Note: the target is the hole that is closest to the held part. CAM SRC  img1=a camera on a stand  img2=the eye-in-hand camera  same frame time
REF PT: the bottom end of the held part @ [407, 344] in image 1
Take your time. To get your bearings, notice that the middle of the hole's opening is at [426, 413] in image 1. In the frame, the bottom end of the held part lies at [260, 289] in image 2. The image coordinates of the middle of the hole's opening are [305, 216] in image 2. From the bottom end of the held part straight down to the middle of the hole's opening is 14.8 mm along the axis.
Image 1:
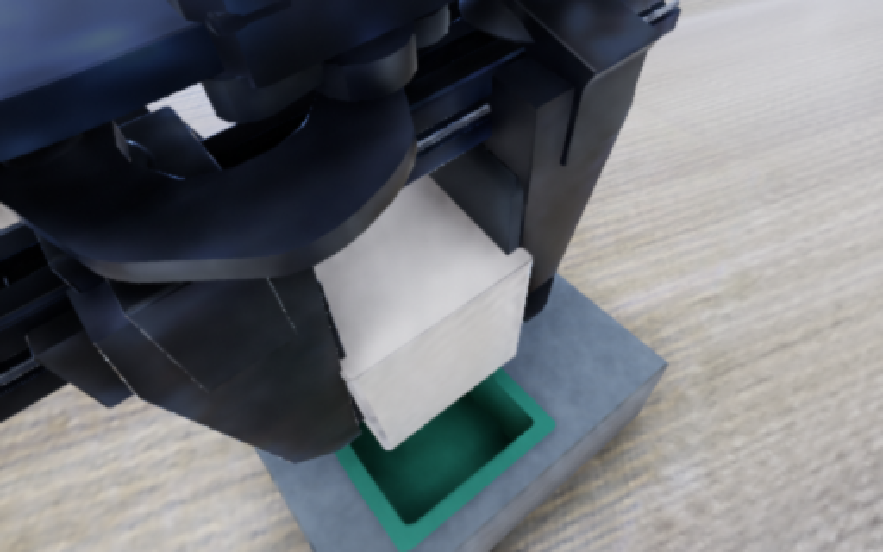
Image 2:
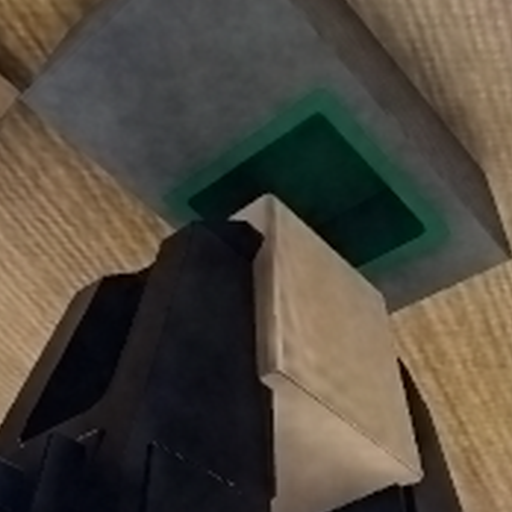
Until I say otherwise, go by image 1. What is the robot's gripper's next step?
Tilt the held part's rear end 4.9° away from the camera, pivoting on its leading end. Shift the held part 2.1 mm right and 7.5 mm toward the camera. Then guide it straight in.

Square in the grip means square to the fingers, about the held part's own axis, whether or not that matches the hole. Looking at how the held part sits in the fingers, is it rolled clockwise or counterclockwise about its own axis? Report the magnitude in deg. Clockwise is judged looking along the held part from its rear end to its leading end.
clockwise, 0.7°
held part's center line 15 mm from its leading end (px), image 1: [400, 302]
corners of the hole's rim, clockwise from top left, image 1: [321, 404], [441, 324], [536, 422], [407, 529]
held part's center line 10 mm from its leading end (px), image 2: [260, 339]
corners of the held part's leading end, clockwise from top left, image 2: [131, 281], [269, 189], [386, 297], [252, 367]
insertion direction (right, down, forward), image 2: [0.10, -0.61, 0.79]
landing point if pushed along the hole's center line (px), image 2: [266, 228]
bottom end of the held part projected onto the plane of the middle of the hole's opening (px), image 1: [412, 382]
